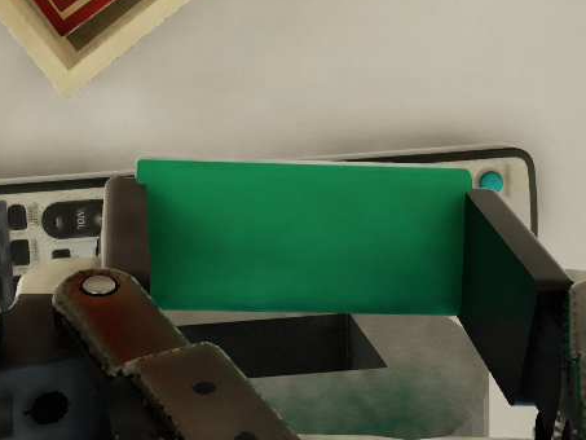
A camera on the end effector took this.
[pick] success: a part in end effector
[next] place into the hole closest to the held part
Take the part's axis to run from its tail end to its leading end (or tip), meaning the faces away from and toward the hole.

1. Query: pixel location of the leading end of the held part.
[289, 301]
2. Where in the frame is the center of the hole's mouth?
[213, 349]
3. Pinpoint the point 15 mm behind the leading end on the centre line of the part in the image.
[291, 223]
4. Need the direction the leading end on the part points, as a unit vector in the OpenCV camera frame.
[-0.03, 1.00, 0.00]
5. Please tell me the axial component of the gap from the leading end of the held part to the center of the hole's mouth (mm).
13.3
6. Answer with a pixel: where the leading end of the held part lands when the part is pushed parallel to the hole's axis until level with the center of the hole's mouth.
[292, 368]
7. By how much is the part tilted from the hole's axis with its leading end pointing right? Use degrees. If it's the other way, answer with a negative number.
-4.2
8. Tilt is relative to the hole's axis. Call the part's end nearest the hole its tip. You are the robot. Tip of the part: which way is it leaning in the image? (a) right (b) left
b
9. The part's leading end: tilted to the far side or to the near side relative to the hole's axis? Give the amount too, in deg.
9.2 degrees to the near side
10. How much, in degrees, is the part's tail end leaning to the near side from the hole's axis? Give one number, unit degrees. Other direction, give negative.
-9.2
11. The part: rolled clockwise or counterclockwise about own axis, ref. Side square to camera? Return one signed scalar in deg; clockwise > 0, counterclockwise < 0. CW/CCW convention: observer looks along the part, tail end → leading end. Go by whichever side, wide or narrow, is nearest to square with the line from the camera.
-10.5
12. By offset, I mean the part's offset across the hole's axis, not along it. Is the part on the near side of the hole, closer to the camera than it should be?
Yes
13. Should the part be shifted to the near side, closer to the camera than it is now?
No
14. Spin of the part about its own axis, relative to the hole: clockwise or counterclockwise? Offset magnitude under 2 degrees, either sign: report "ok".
ok
